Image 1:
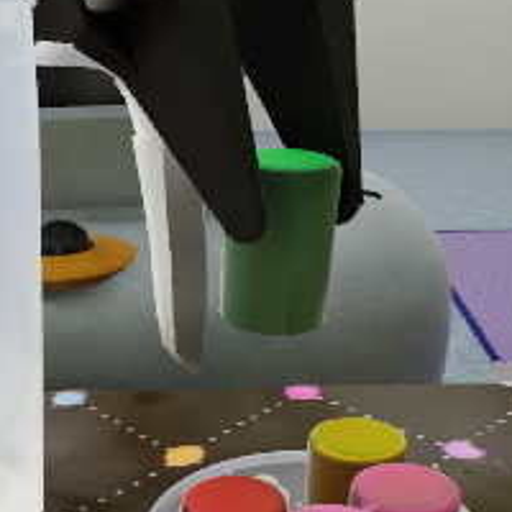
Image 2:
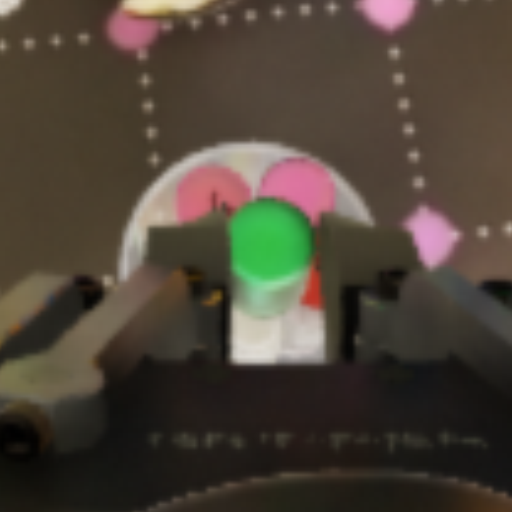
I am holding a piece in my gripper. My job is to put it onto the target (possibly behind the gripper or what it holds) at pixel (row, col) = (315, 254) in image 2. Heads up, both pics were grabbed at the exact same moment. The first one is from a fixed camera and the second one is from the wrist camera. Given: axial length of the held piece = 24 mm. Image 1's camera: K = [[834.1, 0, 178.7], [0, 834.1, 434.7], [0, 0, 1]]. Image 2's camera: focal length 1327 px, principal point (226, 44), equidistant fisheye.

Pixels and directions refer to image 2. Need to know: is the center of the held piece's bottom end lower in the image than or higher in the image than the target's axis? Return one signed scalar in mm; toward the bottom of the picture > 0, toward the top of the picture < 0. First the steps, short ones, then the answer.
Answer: Bottom at (263, 277), target at (254, 315)
Gap along the axis ≈ 30.6 mm
Pushed straight on, it lands at (256, 307)
Its miss has a component of 8.4 px toward the top of the picture
Scale that way ≈ 4.66 px/mm
Offset = 8.4 / 4.66 = 1.8 mm
So: -1.8
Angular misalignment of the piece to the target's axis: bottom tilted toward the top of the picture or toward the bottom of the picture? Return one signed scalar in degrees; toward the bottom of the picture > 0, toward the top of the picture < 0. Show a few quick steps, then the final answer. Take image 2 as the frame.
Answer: Bottom at (263, 277)
20 mm back along its center line: (269, 245)
If it were straight, that would be at (270, 253)
The difference has a component of 8.6 px toward the top of the picture
At about 5.6 px/mm, that's 8.6 / 5.6 = 1.5 mm
Its back end leans asin(1.5 / 20) = 4° that way, so its bottom points toward the bottom of the picture
So: +4
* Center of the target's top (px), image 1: (264, 478)
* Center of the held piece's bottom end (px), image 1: (272, 313)
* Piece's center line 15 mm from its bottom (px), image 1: (279, 218)
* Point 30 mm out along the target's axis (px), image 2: (262, 287)
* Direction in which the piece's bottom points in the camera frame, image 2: [-0.02, 0.44, 0.90]
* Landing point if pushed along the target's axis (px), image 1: (269, 482)
